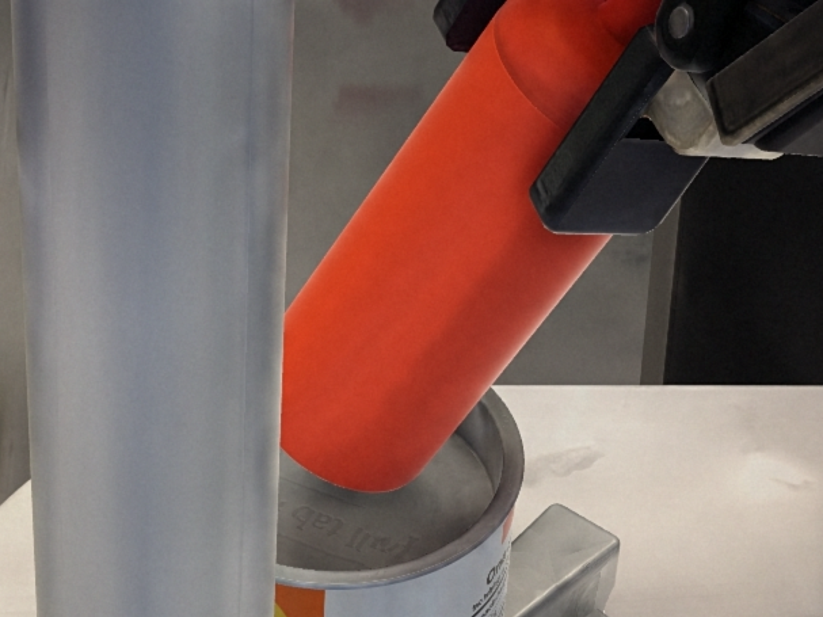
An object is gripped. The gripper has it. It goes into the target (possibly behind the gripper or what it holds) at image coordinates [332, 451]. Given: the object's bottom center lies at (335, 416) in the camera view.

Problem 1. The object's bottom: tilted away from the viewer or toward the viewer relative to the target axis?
Away

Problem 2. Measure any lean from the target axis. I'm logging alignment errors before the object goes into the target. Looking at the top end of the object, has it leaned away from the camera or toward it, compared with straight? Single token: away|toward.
toward

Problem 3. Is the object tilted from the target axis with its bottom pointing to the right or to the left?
Left
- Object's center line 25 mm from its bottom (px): (407, 321)
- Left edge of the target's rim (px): (161, 447)
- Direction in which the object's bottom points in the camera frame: [-0.46, 0.63, 0.63]
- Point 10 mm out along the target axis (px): (333, 407)
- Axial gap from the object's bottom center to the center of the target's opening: 8 mm
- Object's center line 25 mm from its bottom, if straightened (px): (338, 300)
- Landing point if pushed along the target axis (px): (334, 454)
